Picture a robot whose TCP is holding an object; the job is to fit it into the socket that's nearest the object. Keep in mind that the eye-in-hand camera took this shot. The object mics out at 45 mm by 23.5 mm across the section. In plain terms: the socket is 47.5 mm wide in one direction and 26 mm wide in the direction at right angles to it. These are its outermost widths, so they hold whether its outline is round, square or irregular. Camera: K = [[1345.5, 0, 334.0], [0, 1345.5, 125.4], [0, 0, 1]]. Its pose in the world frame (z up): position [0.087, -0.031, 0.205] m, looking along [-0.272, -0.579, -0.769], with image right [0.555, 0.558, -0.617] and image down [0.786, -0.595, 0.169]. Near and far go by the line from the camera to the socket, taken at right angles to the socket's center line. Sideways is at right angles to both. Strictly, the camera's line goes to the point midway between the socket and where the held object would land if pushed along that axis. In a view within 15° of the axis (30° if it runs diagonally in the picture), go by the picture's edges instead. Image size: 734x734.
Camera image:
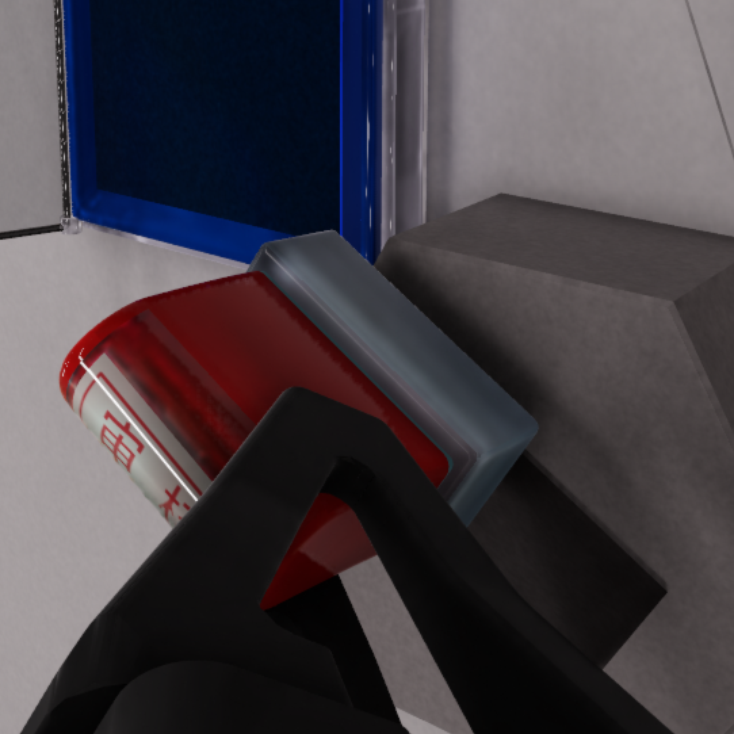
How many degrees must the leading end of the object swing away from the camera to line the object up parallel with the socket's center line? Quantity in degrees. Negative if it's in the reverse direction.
-7
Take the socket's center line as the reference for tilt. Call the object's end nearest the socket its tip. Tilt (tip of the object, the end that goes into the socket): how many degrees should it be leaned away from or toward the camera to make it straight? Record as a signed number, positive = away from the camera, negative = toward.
-7°
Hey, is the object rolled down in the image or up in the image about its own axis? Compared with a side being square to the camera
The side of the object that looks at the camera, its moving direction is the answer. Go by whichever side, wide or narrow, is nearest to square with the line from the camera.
Up
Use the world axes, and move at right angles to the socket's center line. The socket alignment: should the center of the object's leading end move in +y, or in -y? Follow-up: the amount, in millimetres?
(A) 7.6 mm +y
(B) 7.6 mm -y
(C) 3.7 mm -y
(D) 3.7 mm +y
B
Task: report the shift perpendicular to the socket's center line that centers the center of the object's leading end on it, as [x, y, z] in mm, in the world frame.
[28.0, -7.6, 0.0]
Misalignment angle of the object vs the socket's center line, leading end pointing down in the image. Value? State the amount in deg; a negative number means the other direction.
4
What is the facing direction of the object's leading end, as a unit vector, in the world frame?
[0.06, -0.12, -0.99]
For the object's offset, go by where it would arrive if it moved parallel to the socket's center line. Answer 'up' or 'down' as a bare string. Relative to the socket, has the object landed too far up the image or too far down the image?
up
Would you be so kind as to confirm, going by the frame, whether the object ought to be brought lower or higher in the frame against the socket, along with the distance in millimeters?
Lower, 28.3 mm
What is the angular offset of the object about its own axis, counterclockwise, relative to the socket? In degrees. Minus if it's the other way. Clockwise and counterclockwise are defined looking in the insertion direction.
0
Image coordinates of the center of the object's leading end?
(394, 377)
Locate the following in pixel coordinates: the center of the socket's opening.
(510, 525)
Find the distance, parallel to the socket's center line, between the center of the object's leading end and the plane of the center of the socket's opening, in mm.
12.0 mm
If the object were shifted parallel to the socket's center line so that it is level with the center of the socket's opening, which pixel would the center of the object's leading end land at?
(437, 354)
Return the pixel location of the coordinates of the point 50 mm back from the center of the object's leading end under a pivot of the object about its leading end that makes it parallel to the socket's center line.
(160, 503)
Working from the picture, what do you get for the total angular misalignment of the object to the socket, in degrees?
8°
